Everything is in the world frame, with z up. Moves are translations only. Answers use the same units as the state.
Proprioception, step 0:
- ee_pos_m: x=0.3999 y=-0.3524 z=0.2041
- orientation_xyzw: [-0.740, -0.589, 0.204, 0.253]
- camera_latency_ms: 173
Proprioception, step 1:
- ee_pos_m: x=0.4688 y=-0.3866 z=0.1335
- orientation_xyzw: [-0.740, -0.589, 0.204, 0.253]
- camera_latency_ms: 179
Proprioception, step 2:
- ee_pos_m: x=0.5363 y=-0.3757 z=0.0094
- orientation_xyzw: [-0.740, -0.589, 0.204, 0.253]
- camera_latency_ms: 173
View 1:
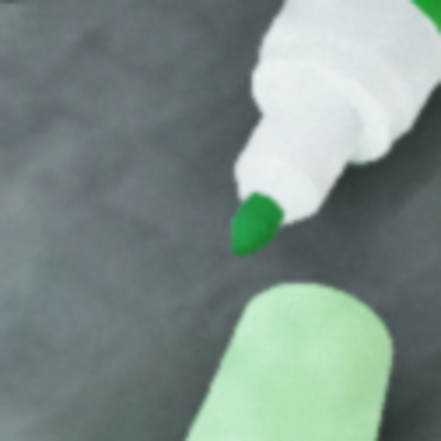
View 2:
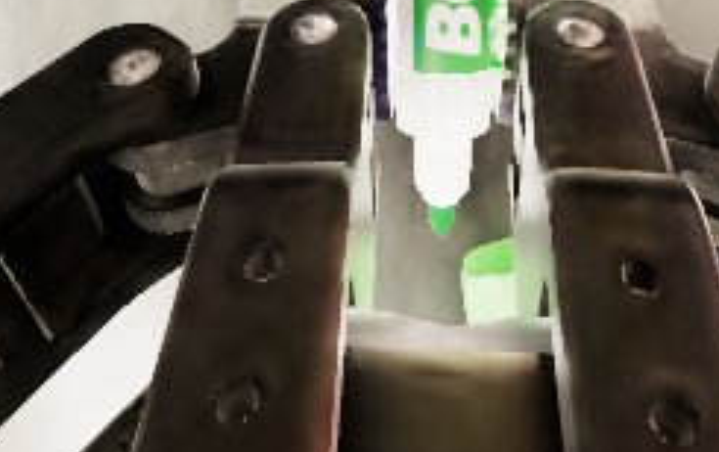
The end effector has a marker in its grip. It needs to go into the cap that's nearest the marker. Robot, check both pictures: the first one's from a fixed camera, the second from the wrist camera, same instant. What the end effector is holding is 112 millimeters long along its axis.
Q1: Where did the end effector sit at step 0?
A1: x=0.3999 y=-0.3524 z=0.2041
